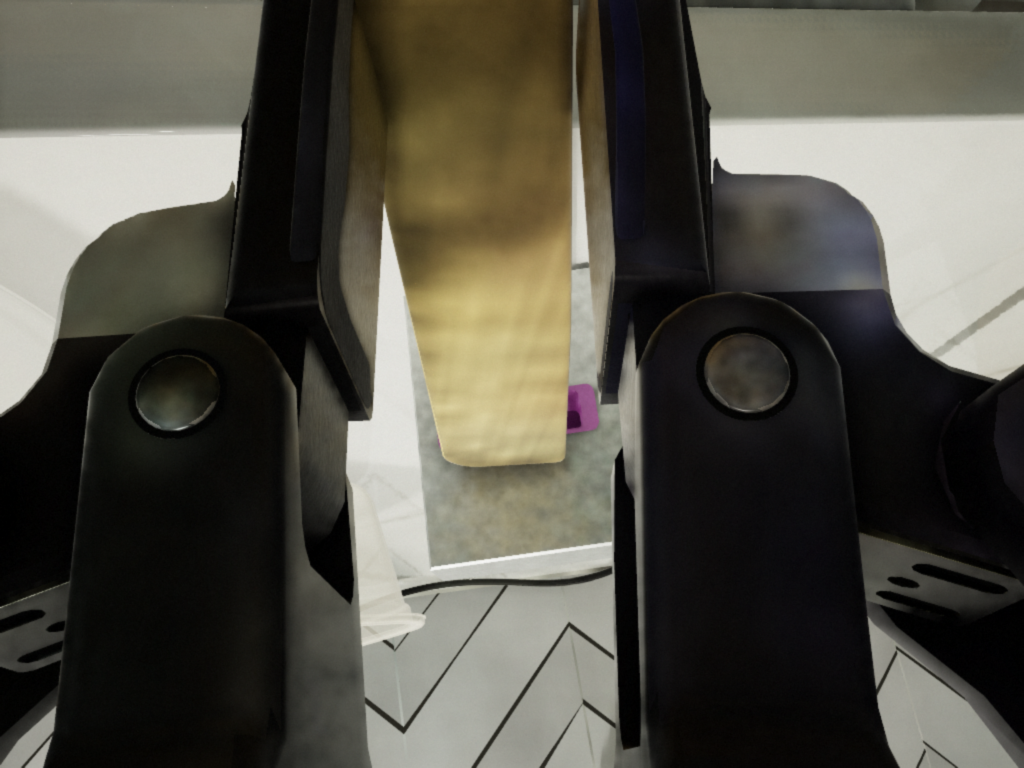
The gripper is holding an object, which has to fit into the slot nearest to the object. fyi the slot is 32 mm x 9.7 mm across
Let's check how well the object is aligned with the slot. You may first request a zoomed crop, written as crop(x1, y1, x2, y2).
crop(340, 290, 670, 620)
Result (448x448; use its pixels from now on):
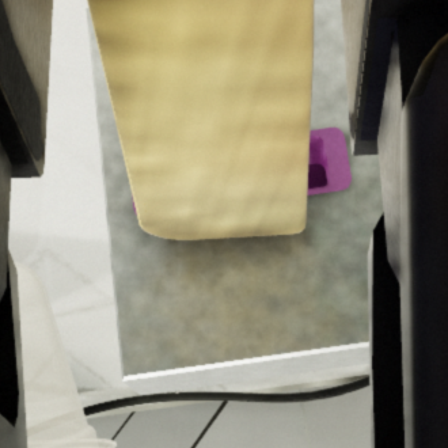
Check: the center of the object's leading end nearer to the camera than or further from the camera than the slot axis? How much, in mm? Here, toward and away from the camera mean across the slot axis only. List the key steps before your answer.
Leading end at [221, 222], slot at [239, 172]
Gap along the axis ≈ 0.8 mm
Pushed straight in, it lands at [221, 224]
Its miss has a component of 43.5 px nearer to the camera
Scale that way ≈ 5.35 px/mm
Offset = 43.5 / 5.35 = 8.1 mm
So: 8.1 mm nearer
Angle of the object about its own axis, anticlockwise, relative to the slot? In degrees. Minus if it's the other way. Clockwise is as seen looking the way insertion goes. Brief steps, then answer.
Across its leading end, its midline runs from [164, 224] to [277, 221]
Matched to the slot, that would run from [165, 229] to [277, 216]
So it's rolled about 5° clockwise
So: -5
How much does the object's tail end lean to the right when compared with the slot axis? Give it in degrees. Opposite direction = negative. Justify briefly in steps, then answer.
Leading end at [221, 222]
50 mm back along its center line: [219, 130]
If it were straight, that would be at [188, 134]
The difference has a component of 30.2 px to the right
At about 7.12 px/mm, that's 30.2 / 7.12 = 4.2 mm
Its tail end leans asin(4.2 / 50) = 5° that way, so its leading end points to the left
So: +5
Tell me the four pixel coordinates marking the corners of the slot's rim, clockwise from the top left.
[149, 160], [323, 134], [331, 185], [154, 211]
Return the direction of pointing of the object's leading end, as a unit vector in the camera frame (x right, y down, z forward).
[0.00, 0.33, 0.94]
